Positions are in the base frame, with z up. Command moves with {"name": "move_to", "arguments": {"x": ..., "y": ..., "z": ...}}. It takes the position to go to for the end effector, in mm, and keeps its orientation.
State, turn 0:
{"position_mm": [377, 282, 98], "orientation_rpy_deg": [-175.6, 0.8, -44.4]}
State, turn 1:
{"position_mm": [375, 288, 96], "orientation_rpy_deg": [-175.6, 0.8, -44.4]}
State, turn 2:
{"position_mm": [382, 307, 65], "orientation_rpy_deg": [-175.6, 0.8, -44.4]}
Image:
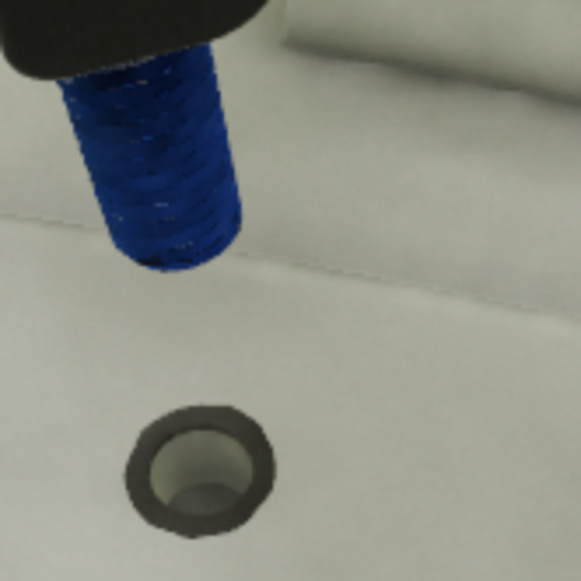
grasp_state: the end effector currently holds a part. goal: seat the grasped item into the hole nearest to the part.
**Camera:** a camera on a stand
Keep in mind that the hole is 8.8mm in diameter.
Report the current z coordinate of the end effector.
65 mm
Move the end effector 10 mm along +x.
{"name": "move_to", "arguments": {"x": 392, "y": 307, "z": 65}}
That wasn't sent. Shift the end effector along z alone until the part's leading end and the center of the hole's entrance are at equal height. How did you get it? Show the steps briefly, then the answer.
Now at [382, 307, 65]
Move by [0, 0, -29]
x: 382 + 0 = 382
y: 307 + 0 = 307
z: 65 - 29 = 36
=> {"name": "move_to", "arguments": {"x": 382, "y": 307, "z": 36}}
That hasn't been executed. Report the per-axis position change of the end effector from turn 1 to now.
[7, 19, -31]
